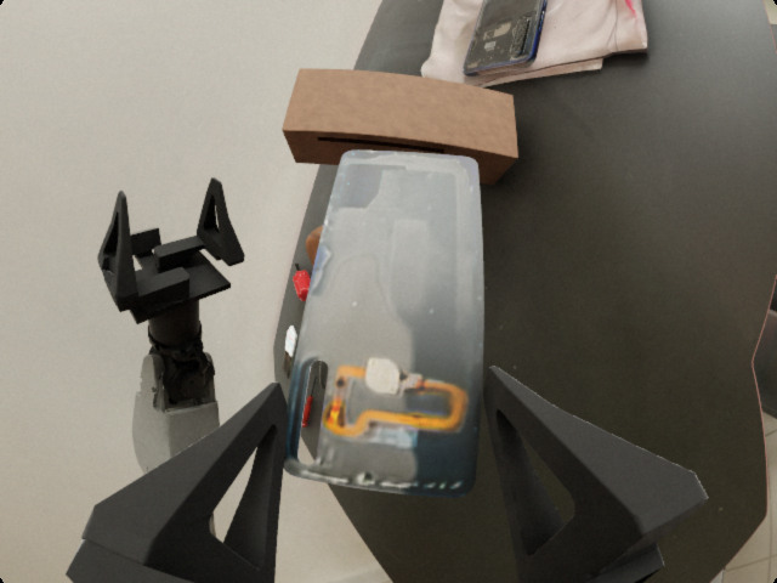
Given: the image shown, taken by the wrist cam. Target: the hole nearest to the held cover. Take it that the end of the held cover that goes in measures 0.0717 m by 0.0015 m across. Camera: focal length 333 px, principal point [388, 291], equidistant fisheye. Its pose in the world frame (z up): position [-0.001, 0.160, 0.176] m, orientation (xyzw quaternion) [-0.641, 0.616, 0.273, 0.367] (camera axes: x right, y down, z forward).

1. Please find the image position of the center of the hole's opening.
[381, 143]
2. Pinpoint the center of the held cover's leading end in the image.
[409, 151]
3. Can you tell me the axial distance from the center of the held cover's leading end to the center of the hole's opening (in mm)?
11.9
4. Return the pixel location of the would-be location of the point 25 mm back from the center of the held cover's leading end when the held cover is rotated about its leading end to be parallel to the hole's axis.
[405, 194]
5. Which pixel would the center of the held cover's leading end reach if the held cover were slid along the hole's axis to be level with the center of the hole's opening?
[410, 133]
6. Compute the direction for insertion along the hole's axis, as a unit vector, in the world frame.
[1.00, 0.00, 0.00]
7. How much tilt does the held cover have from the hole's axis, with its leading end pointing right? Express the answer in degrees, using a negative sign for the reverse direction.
1
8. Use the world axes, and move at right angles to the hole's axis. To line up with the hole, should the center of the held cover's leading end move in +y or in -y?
+y
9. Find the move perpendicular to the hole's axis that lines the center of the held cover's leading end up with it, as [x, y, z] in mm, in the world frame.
[0.0, 20.5, 5.4]
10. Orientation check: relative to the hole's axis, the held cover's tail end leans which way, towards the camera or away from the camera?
Towards
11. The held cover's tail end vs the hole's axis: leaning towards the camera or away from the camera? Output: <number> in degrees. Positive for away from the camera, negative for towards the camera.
-18
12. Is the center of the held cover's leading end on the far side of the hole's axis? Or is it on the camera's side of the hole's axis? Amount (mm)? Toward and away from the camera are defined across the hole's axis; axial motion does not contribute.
13.9 mm to the camera's side
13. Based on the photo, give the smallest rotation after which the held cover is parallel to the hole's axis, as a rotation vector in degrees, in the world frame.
[0, -11, -15]
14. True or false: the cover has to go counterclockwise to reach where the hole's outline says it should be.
False.
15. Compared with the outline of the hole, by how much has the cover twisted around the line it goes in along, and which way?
Anticlockwise, 7°.
